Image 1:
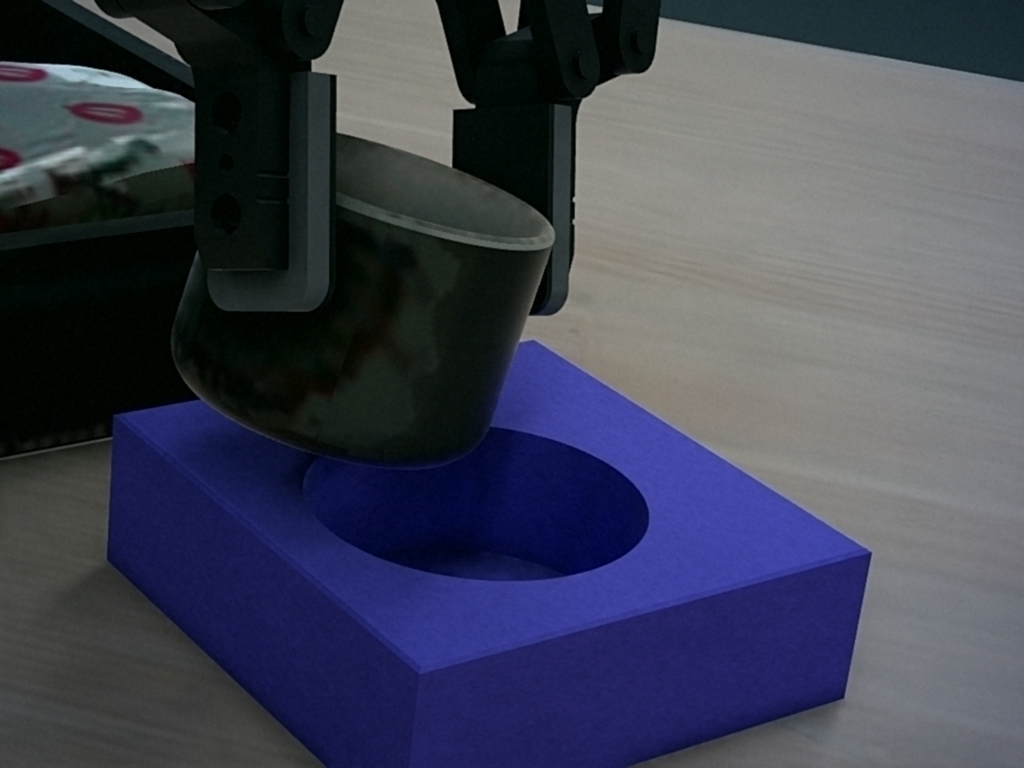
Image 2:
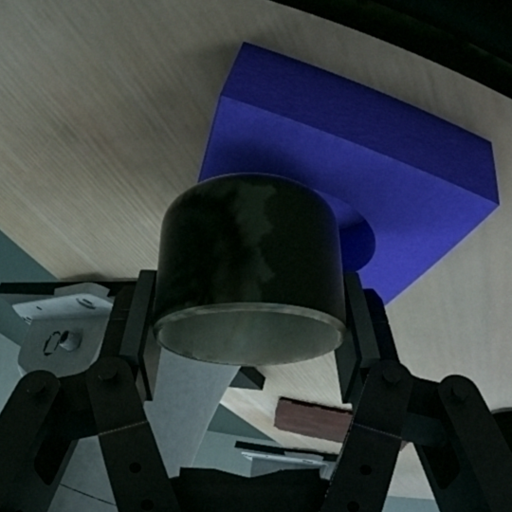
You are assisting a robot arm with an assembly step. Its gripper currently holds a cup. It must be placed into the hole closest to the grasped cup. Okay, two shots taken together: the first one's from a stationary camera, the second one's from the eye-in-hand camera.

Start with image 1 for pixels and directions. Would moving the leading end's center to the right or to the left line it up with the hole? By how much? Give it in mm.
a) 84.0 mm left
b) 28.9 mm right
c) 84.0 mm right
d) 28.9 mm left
b

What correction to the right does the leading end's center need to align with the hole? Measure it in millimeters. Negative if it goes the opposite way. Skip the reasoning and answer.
28.9

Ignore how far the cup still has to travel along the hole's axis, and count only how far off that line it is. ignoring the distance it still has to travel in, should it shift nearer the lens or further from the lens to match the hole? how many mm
nearer the lens, 3.5 mm

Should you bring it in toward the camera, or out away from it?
In toward the camera

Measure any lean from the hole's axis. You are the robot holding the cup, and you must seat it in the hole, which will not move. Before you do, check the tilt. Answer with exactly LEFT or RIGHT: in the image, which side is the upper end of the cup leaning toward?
RIGHT

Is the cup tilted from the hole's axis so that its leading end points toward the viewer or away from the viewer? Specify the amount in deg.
Toward, 8 degrees
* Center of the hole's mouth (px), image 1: [477, 497]
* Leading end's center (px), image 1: [320, 412]
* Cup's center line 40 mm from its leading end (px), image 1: [388, 199]
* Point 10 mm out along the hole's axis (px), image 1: [483, 446]
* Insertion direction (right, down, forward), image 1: [-0.11, 0.91, 0.40]
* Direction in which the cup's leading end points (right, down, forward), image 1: [-0.31, 0.91, 0.26]
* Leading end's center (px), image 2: [249, 216]
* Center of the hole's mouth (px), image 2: [296, 237]
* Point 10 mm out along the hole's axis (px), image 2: [291, 259]
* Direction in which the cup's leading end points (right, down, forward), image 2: [0.04, -0.86, 0.51]
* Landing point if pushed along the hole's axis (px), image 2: [257, 189]
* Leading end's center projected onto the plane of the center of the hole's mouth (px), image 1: [315, 472]

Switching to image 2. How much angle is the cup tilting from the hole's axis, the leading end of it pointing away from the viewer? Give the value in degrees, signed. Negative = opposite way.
-3
